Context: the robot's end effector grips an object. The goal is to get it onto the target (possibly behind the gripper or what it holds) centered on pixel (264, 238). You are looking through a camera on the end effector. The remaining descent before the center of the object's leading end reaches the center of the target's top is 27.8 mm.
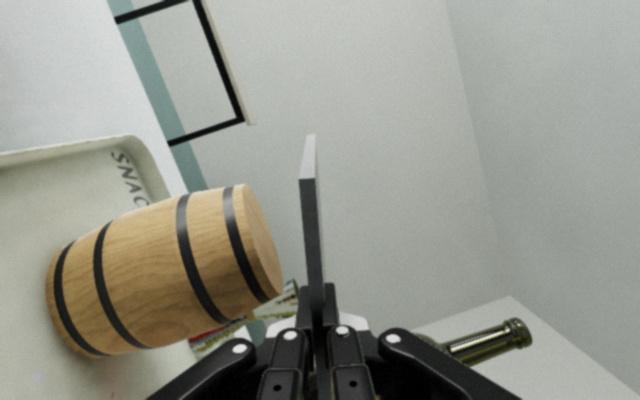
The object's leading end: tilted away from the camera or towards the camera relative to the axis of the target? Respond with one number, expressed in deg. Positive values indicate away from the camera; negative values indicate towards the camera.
0

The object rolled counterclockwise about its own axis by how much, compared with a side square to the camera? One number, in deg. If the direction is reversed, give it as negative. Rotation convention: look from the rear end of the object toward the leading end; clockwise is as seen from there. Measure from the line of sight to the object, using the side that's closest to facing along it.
27
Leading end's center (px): (313, 259)
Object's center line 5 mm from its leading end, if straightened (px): (320, 257)
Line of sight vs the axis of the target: 81°
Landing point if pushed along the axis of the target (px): (271, 274)

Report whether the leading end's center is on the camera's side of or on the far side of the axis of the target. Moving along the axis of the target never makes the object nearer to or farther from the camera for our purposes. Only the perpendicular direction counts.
Camera's side

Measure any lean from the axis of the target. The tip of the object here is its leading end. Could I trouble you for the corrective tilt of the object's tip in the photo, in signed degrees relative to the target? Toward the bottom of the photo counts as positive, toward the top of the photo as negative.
+15°

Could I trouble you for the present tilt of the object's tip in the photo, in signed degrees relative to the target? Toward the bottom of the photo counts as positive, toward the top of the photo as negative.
-15°
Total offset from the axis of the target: 27.8 mm
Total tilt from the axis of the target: 15°
